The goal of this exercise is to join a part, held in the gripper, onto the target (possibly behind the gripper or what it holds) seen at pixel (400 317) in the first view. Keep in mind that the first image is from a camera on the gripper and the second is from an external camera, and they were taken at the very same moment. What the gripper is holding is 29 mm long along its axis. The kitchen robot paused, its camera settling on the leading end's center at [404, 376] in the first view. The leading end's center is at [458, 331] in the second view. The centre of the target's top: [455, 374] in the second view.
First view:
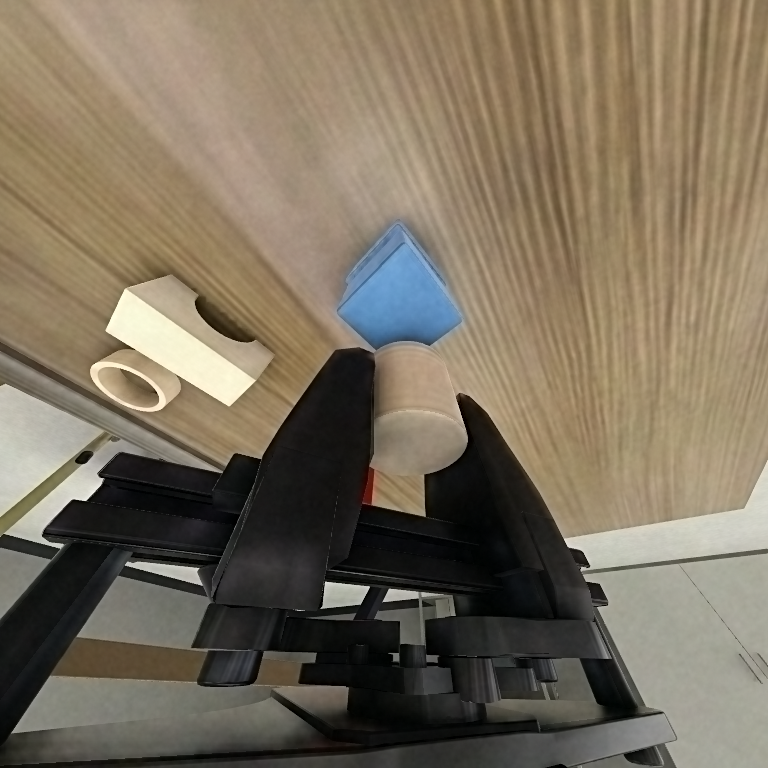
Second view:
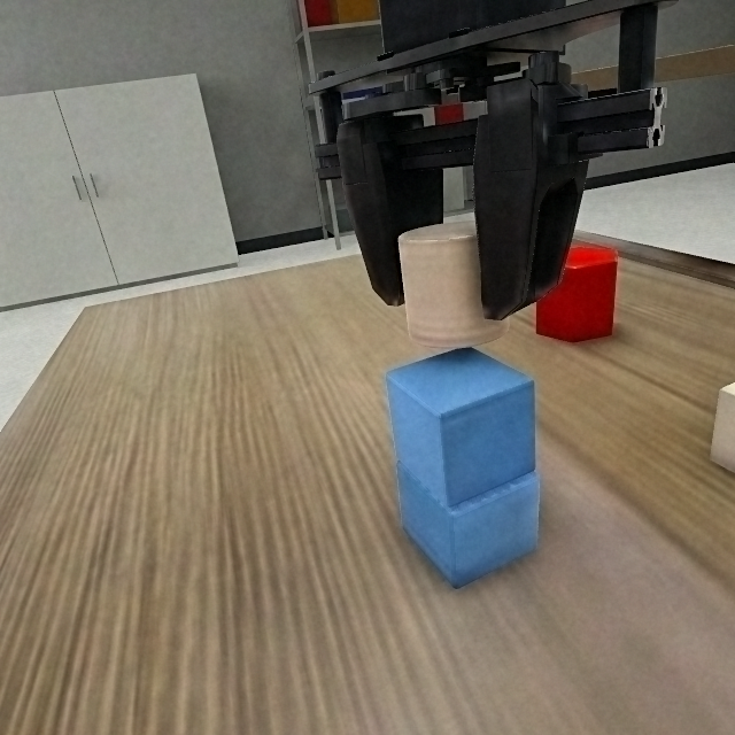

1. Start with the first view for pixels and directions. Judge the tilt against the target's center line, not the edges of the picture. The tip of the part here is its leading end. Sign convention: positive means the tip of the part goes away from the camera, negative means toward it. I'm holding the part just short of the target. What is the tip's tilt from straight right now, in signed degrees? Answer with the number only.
-3
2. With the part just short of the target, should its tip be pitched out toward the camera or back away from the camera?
Back away from the camera
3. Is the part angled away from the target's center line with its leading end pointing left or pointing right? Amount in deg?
1° left
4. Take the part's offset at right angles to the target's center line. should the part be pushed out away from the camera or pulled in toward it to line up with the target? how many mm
pulled in toward the camera, 19.7 mm
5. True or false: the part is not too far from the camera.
False
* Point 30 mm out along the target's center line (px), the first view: [403, 373]
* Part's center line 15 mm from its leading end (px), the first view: [406, 407]
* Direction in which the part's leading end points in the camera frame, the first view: [0.01, -0.66, 0.76]
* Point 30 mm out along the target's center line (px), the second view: [447, 261]
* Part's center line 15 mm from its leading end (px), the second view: [454, 281]
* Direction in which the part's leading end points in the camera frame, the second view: [0.14, 0.92, 0.37]
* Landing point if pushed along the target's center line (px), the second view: [459, 344]
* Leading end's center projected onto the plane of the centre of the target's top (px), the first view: [403, 369]
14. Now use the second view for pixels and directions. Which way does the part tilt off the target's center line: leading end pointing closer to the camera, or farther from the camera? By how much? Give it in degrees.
3° closer
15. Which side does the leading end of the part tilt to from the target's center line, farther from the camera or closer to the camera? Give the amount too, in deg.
3° closer
